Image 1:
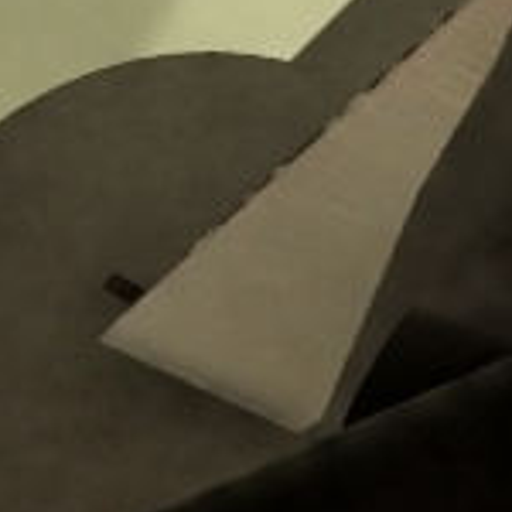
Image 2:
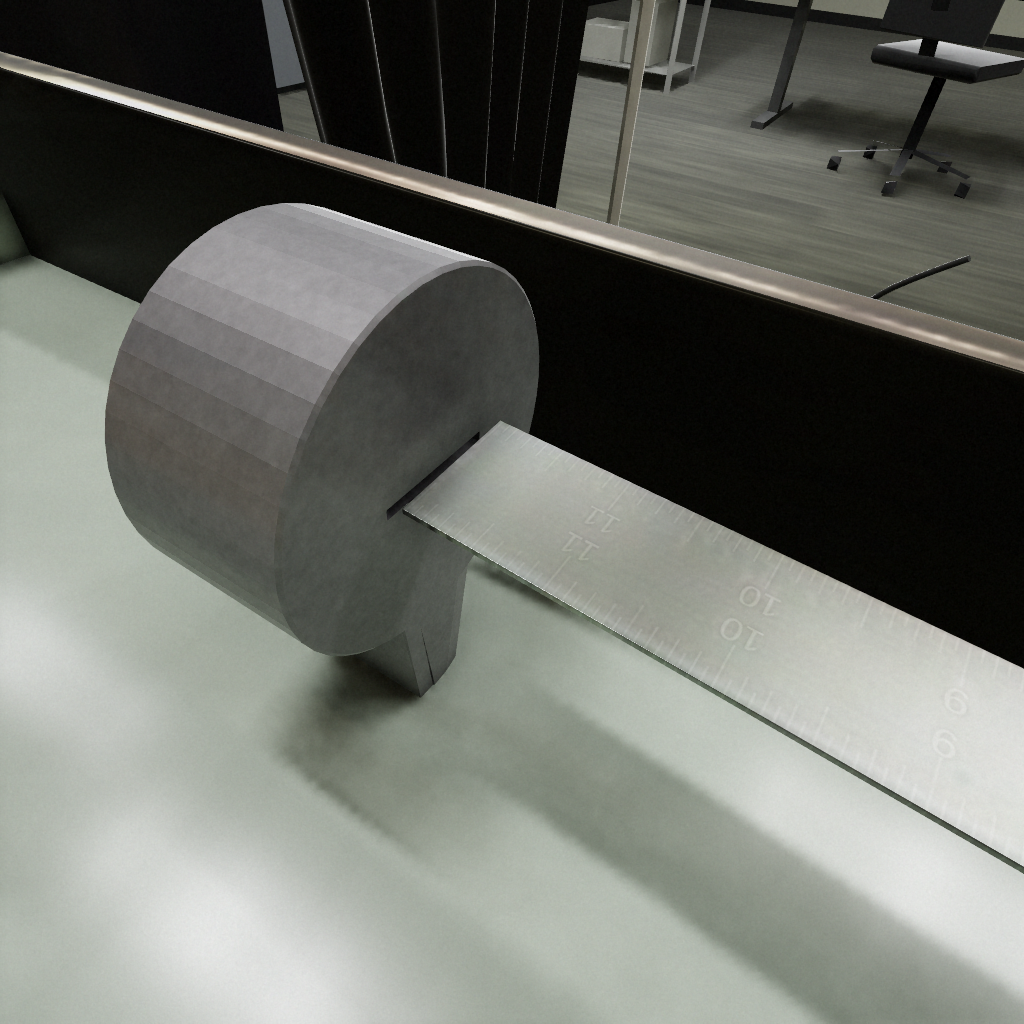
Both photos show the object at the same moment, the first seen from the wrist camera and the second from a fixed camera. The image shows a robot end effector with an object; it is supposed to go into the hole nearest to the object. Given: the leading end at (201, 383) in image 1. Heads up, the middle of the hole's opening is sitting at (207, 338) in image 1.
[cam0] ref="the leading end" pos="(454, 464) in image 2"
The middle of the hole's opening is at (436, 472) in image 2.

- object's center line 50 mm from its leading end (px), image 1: (320, 294)
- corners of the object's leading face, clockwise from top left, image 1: (101, 330), (303, 425), (299, 434), (95, 339)
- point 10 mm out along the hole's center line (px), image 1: (224, 319)
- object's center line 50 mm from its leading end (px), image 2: (739, 612)
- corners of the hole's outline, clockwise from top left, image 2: (386, 510), (479, 430), (479, 440), (387, 520)
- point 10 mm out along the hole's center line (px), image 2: (483, 495)
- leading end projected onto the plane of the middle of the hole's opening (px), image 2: (427, 451)
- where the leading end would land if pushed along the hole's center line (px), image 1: (192, 392)
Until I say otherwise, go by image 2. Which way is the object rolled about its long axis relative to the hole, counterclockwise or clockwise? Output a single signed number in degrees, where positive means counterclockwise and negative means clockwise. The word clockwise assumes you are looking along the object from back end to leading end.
5.8
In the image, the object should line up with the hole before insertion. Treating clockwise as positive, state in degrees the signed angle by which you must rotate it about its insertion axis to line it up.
+5.8°
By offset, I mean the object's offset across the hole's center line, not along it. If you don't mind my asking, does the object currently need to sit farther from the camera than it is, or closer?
farther
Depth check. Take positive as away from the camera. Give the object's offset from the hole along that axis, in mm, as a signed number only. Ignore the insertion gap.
-6.0
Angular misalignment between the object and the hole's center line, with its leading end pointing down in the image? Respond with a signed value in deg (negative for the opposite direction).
-2.3
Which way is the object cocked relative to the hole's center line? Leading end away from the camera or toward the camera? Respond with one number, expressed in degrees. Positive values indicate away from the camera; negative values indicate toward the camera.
2.0
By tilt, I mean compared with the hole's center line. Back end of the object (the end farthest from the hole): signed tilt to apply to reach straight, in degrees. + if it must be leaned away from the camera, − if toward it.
2.0°
